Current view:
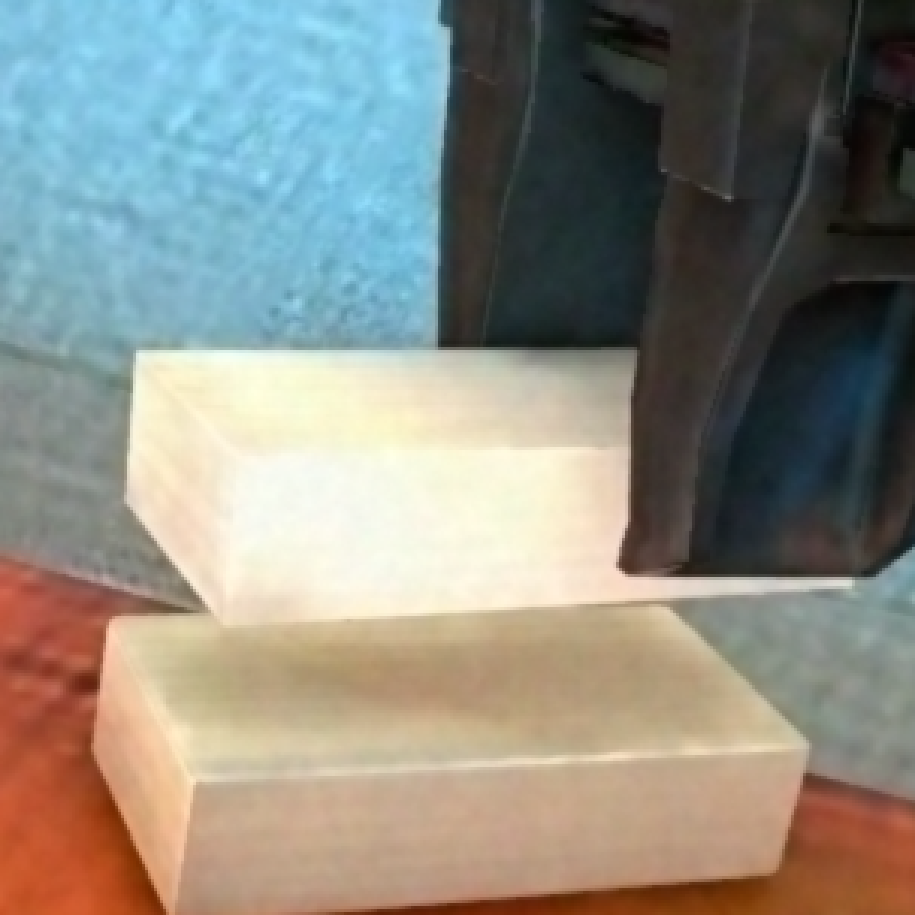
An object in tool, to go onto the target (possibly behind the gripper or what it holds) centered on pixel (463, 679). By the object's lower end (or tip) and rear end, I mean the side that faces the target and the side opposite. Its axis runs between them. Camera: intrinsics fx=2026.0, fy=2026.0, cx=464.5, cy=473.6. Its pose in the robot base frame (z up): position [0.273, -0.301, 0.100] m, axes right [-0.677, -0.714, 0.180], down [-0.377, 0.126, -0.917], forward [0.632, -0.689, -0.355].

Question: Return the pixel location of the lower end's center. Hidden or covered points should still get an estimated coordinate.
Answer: (490, 545)

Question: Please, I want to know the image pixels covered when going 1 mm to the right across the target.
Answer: 10.7

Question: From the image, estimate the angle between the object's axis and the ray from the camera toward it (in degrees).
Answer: 70°

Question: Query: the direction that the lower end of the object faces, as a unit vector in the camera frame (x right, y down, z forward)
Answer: [-0.12, 0.94, 0.31]

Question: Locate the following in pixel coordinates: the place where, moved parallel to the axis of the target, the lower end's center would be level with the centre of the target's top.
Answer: (463, 678)

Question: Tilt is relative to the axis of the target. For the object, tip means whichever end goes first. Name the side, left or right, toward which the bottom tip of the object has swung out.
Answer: right

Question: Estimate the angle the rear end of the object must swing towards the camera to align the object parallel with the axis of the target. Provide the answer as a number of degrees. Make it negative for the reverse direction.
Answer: 2

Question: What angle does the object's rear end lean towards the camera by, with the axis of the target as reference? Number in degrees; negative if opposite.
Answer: -2

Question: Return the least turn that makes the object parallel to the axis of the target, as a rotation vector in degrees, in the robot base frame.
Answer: [1, -4, 0]

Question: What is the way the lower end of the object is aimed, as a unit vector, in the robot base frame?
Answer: [-0.08, -0.01, -1.00]

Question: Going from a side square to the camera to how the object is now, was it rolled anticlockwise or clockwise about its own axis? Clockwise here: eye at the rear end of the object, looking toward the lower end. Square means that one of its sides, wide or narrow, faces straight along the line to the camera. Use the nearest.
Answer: Anticlockwise

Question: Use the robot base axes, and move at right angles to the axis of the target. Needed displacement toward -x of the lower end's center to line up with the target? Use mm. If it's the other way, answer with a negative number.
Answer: 0.1

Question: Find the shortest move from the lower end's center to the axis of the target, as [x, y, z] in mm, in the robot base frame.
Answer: [-0.1, 0.1, 0.0]

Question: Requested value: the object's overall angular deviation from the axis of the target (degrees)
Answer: 5°
